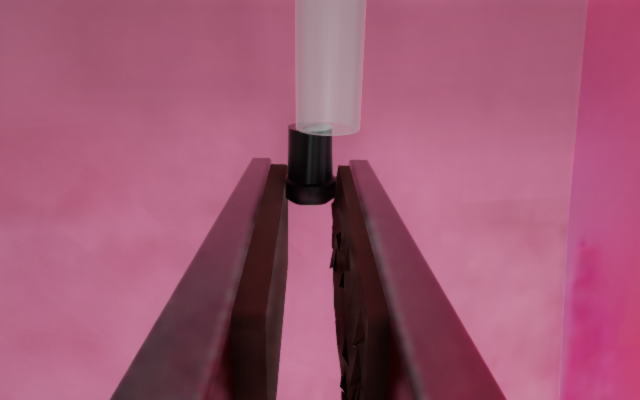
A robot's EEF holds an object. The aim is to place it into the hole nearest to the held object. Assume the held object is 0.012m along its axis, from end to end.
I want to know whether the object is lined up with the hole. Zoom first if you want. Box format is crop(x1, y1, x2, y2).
crop(220, 80, 370, 230)
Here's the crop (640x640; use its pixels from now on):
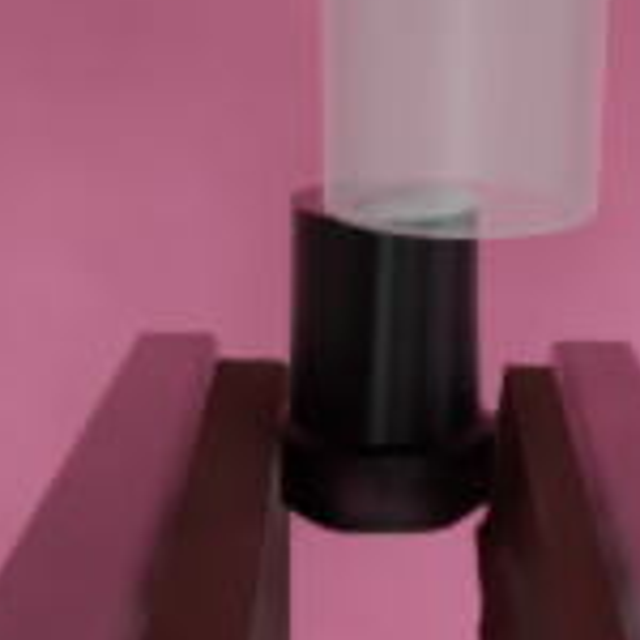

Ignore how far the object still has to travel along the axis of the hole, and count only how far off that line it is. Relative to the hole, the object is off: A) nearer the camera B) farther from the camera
B

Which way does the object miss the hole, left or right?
left

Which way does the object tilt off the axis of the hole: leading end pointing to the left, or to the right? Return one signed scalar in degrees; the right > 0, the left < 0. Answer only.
0
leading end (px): (384, 199)
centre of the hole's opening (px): (459, 206)
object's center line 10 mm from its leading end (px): (384, 456)
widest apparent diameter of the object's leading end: 194 px
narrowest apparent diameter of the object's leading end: 41 px

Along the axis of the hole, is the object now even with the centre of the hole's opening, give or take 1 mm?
yes
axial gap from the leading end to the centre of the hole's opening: 0.4 mm
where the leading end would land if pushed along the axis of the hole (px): (384, 188)
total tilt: 0°
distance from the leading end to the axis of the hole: 3.9 mm
